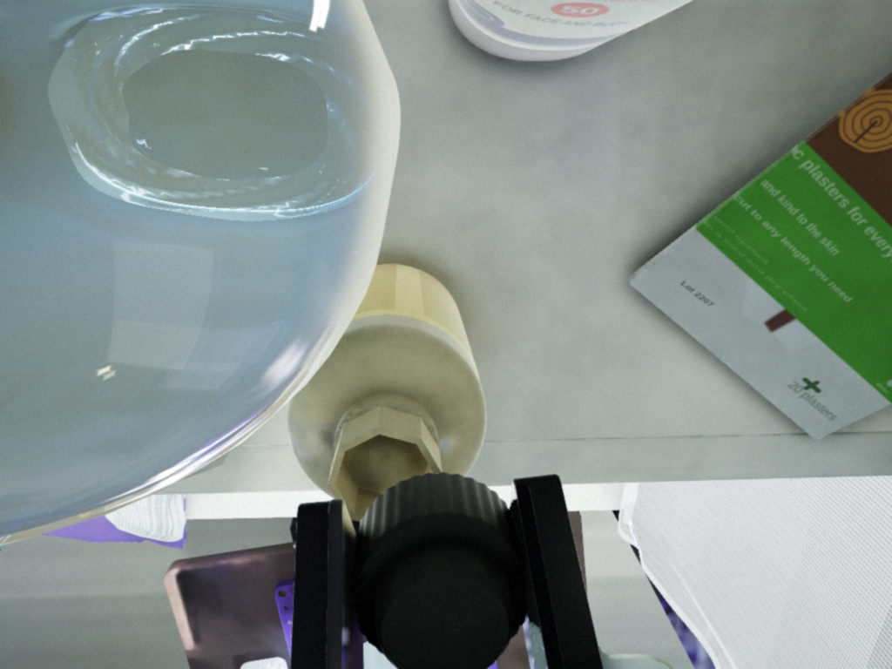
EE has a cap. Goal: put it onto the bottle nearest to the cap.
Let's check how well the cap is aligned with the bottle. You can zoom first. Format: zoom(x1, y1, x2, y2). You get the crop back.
zoom(250, 319, 600, 669)
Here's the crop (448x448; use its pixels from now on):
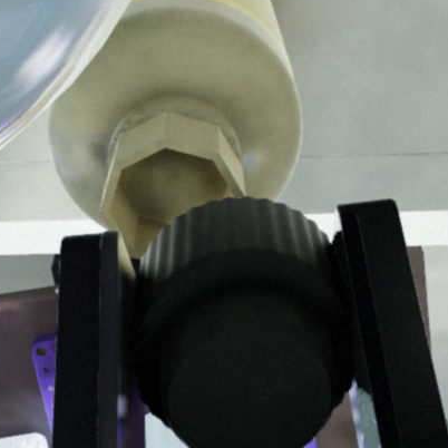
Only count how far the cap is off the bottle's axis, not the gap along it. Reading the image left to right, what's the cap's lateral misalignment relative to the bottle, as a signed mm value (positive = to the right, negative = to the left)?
+9.3 mm
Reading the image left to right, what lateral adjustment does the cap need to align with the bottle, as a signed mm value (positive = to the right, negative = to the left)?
-9.3 mm
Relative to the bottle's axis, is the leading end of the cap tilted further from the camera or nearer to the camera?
Further
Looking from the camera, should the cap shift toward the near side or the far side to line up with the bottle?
Near side
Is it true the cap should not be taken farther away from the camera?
Yes
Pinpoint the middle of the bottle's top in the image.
(172, 205)
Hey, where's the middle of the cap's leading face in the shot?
(240, 290)
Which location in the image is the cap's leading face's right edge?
(344, 287)
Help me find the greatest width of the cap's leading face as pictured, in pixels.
211
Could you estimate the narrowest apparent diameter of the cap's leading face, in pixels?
184
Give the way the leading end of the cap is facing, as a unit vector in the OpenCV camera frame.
[-0.06, -0.26, 0.96]
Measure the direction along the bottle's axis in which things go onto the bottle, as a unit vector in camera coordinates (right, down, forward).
[-0.06, -0.29, 0.95]
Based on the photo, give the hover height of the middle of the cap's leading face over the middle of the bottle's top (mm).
21.1
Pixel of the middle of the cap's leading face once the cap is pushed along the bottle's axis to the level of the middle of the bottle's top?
(233, 209)
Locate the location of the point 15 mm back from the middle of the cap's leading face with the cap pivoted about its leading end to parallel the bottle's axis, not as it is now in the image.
(246, 368)
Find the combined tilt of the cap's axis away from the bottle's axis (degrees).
2
